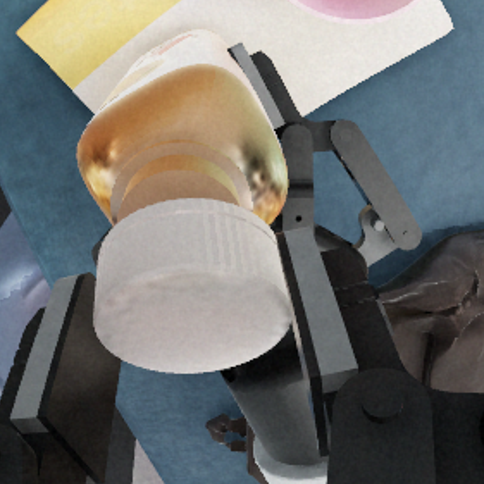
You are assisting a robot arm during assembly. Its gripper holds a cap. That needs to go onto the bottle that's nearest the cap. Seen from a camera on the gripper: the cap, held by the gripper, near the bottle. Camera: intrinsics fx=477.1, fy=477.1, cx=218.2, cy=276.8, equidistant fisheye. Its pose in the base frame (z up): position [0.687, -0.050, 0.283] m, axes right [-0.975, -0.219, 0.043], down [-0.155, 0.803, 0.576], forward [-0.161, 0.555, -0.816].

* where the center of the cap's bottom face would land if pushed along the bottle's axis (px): [190, 221]
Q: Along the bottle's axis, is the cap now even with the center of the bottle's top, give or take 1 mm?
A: no
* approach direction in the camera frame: [-0.04, -0.58, 0.82]
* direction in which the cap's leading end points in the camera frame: [-0.09, -0.80, 0.60]
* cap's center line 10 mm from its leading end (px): [192, 302]
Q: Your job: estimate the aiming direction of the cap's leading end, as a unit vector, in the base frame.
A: [0.11, -0.29, -0.95]
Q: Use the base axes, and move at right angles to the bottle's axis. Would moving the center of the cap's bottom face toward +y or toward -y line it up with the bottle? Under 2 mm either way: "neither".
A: +y
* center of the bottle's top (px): [179, 229]
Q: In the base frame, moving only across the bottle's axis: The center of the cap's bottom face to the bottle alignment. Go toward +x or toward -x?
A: +x
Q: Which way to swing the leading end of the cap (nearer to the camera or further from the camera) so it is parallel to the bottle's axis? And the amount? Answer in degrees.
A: 18 deg further
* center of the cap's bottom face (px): [189, 263]
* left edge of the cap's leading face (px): [98, 265]
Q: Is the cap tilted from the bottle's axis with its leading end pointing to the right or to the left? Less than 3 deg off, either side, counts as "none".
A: left
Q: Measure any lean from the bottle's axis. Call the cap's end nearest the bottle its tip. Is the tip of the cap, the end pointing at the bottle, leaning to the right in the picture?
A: No
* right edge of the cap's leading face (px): [278, 262]
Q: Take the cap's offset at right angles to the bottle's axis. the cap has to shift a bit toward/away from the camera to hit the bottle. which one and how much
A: away, 2 mm
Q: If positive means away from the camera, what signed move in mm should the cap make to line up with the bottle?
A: +2 mm
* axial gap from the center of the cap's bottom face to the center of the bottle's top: 19 mm
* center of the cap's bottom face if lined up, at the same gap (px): [176, 272]
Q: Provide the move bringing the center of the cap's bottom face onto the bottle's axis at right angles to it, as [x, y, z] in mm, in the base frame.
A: [2.2, 2.7, 0.0]
